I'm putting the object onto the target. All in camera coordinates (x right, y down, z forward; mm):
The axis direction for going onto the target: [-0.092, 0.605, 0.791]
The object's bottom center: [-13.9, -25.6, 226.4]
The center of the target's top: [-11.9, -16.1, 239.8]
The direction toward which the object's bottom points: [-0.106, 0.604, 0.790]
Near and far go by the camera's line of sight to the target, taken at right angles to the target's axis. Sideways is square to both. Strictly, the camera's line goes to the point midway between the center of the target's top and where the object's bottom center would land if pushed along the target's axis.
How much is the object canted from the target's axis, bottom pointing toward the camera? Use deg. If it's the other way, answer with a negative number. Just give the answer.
0
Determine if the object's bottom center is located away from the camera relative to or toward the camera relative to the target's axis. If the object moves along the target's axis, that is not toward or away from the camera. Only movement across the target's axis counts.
toward
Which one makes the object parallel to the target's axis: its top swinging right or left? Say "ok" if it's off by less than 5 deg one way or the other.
ok
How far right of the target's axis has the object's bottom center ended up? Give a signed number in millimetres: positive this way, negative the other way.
-3.5
